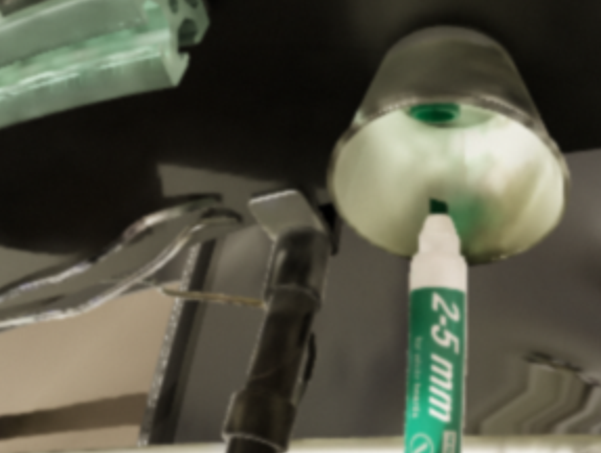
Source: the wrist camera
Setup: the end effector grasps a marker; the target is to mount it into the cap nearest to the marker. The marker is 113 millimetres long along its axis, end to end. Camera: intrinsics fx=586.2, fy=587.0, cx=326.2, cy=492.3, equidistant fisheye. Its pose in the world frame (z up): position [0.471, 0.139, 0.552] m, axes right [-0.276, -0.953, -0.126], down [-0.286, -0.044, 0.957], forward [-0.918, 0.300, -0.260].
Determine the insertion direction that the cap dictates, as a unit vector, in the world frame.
[0.56, -0.05, -0.82]
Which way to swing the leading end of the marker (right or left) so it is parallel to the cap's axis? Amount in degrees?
0 degrees
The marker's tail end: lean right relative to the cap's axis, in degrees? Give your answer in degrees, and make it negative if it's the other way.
0
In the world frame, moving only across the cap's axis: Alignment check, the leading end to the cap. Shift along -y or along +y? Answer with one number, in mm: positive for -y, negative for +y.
-0.9
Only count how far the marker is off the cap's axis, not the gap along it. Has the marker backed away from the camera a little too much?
No
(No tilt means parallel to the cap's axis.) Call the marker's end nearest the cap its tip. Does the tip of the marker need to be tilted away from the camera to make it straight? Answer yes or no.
no
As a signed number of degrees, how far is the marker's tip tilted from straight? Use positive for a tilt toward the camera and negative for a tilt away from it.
-13°
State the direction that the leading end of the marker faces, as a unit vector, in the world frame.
[0.37, -0.03, -0.93]
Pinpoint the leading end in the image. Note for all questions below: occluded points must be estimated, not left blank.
(436, 198)
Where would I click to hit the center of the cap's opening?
(435, 115)
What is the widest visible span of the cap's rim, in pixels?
39 px
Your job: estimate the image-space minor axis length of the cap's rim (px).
11 px
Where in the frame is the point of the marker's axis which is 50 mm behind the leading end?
(434, 358)
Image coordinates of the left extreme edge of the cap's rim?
(415, 115)
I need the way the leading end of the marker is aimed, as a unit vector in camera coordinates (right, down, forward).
[0.04, -0.99, -0.10]
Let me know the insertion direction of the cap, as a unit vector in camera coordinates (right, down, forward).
[-0.01, -0.95, -0.32]
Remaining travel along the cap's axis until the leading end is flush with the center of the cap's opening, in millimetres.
29.7 mm
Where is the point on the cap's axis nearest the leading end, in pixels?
(436, 202)
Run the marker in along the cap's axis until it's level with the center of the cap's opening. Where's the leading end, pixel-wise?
(435, 109)
